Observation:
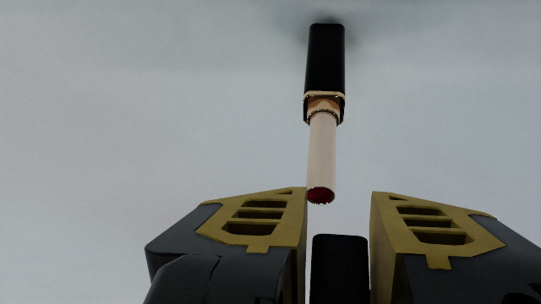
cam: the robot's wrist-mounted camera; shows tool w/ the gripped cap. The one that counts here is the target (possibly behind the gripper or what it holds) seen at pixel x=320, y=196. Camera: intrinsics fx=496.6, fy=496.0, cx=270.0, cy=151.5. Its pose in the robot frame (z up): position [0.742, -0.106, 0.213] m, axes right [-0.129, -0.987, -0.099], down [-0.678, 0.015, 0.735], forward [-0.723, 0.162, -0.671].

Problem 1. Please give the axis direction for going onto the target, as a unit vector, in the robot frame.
[0.00, 0.00, -1.00]

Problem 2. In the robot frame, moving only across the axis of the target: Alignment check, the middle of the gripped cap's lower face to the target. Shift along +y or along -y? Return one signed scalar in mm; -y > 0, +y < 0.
-5.8

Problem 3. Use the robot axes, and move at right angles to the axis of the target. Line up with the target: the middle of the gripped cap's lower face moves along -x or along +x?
-x

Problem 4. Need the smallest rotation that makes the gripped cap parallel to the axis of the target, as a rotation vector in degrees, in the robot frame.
[0, 0, 0]

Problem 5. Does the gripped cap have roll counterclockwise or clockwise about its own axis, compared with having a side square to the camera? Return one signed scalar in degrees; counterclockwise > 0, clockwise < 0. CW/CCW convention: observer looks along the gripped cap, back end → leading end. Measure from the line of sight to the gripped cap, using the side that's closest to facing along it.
-4

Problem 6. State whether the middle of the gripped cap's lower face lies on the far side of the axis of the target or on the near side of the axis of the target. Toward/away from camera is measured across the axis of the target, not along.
near side

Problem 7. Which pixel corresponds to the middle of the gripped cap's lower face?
(338, 249)

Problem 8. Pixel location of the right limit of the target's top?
(335, 196)

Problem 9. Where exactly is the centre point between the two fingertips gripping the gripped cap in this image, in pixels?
(338, 211)

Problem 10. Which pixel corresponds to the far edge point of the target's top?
(320, 205)

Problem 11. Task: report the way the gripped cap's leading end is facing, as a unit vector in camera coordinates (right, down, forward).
[0.10, -0.73, 0.67]

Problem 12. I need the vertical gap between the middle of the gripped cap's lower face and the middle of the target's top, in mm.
19.9

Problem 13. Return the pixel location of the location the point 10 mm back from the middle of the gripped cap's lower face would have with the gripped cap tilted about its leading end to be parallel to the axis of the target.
(338, 282)

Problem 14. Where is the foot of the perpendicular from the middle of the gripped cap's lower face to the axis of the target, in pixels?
(317, 252)

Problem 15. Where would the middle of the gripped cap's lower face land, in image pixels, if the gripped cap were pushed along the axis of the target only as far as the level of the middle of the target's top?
(339, 192)
